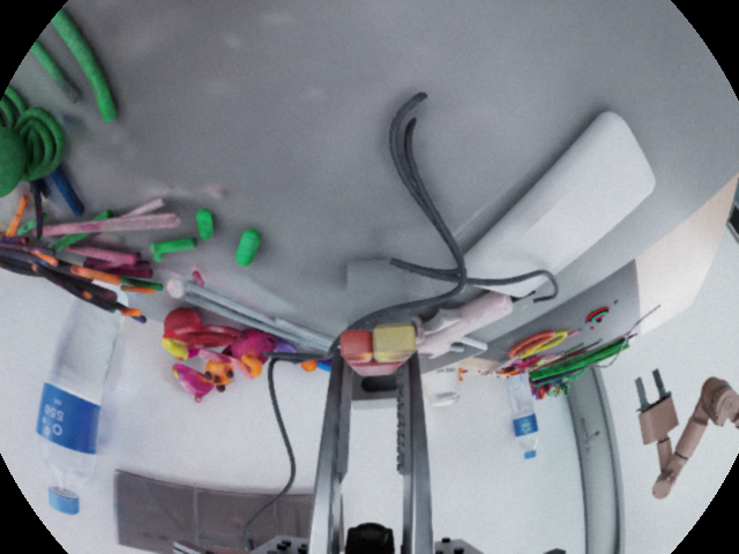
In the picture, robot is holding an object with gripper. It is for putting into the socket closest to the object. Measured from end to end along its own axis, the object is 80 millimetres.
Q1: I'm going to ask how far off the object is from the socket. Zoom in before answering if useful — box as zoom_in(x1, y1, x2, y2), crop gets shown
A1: zoom_in(290, 270, 450, 430)
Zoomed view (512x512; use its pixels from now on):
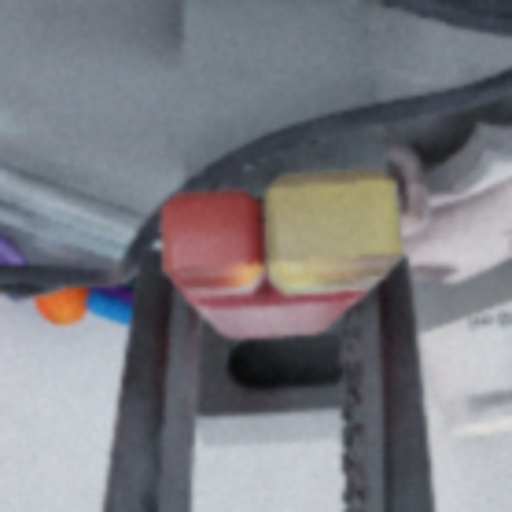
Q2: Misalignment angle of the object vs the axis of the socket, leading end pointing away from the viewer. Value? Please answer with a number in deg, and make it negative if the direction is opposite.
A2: +12
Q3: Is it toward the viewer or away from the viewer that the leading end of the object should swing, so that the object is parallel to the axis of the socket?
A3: Toward
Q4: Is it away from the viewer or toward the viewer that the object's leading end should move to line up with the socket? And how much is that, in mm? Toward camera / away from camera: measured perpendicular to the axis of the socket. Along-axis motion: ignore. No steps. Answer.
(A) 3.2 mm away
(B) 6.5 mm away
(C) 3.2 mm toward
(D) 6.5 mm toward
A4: D
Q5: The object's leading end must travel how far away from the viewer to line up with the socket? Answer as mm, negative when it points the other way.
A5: -6.5
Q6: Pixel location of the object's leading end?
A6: (273, 305)
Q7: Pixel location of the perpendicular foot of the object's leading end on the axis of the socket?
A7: (295, 345)
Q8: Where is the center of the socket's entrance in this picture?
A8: (294, 348)
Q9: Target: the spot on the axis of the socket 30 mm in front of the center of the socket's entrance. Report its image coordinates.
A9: (303, 295)
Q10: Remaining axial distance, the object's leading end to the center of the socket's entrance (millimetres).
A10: Hard to tell from nearly end-on: roughly 0 to 15 mm. A look from the side would settle it.
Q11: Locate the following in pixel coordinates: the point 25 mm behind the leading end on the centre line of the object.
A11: (274, 291)
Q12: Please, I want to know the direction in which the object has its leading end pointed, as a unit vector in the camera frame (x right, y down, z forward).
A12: [0.02, 0.39, 0.92]
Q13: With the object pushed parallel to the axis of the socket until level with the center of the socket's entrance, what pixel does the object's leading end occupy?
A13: (273, 310)
